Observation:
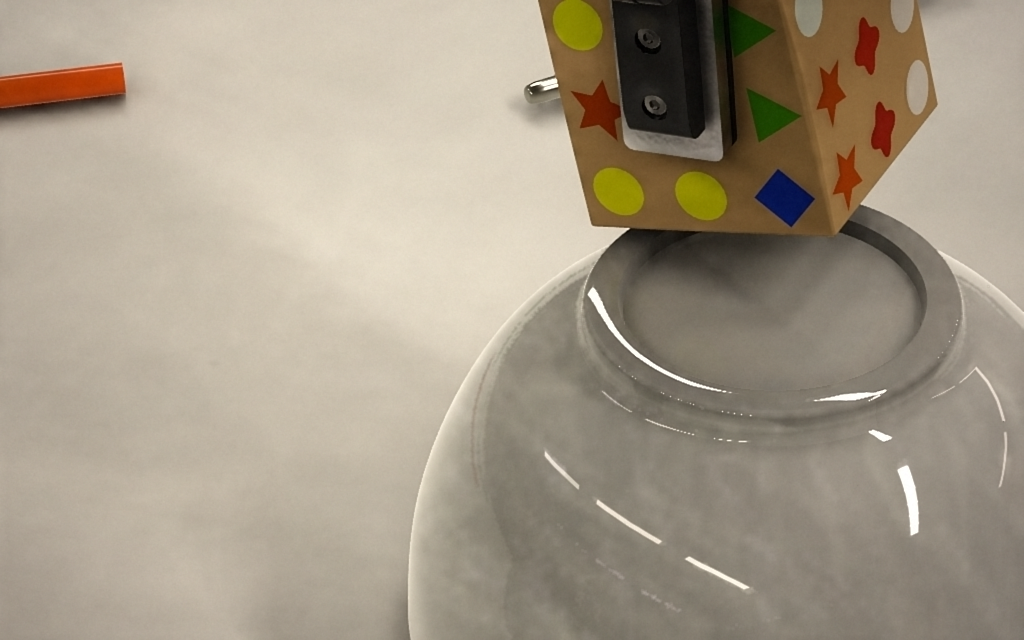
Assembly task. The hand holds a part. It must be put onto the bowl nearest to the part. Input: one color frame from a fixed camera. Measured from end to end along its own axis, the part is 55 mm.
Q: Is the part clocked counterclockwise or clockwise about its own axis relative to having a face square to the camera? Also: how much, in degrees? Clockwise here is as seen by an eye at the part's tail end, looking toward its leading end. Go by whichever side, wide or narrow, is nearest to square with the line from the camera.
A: Clockwise, 30°
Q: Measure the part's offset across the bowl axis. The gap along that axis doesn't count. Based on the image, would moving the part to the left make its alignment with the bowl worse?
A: Yes
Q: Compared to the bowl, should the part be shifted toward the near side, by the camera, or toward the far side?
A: Toward the near side, 32.8 mm.
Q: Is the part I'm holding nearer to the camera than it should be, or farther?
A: It's farther than it should be.
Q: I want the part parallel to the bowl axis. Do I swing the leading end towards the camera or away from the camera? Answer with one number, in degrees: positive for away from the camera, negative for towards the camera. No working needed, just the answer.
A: +7
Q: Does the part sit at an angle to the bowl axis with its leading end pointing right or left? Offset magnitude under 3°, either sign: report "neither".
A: Right
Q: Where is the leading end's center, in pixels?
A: [768, 168]
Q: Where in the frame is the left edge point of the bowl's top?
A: [619, 306]
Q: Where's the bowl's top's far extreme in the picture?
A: [773, 220]
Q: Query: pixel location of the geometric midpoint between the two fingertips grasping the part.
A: [741, 90]
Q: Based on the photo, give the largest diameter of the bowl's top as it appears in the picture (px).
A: 303 px
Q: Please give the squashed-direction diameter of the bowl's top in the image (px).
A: 179 px
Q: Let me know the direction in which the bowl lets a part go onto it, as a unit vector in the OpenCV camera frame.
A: [0.03, 0.80, 0.60]
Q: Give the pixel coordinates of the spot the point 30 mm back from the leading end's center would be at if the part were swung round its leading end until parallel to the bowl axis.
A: [770, 42]
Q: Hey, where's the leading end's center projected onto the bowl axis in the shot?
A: [772, 265]
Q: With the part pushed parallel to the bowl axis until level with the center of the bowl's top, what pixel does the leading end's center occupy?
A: [767, 211]
